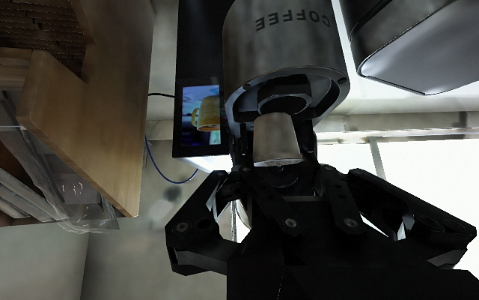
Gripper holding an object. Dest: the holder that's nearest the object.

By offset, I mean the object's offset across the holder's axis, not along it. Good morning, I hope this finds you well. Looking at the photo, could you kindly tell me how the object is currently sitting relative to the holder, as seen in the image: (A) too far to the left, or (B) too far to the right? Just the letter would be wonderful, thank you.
A
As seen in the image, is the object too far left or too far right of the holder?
Too far left
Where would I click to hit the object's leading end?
x=272, y=119
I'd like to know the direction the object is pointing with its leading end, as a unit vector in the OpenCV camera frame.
[-0.06, -0.98, 0.20]
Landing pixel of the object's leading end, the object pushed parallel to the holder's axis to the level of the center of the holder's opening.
x=270, y=108
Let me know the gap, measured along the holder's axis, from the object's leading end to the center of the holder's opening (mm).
12.7
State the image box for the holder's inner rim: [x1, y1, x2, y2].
[260, 95, 306, 116]
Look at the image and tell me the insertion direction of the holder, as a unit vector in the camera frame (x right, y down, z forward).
[-0.06, -0.97, 0.23]
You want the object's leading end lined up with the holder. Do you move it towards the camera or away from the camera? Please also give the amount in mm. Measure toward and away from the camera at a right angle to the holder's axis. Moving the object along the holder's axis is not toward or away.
Hard to tell from this view: somewhere between 2.0 mm towards and 9.0 mm away. I'd look again from closer, or from another side.
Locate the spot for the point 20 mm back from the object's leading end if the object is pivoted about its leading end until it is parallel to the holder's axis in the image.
x=274, y=138
